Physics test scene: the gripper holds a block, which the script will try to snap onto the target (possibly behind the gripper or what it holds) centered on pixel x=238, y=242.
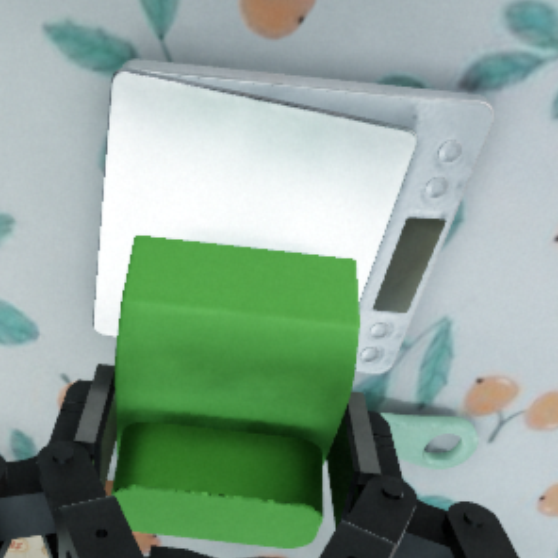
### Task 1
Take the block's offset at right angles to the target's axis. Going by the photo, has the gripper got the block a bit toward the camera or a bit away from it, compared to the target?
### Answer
A bit away from the camera, 4.7 mm.
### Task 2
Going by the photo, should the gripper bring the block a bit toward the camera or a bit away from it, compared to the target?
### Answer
A bit toward the camera, 4.7 mm.
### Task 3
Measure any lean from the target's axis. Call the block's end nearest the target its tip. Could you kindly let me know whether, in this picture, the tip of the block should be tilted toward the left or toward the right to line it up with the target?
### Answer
The tip should be tilted toward the left.
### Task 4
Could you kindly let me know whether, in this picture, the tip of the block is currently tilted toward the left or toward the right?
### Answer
The tip is tilted toward the right.
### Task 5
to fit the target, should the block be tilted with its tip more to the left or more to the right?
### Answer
left
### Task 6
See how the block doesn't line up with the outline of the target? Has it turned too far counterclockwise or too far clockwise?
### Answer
counterclockwise
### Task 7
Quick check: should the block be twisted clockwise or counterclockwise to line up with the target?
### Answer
clockwise
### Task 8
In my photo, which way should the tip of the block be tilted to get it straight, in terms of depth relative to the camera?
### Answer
Away from the camera
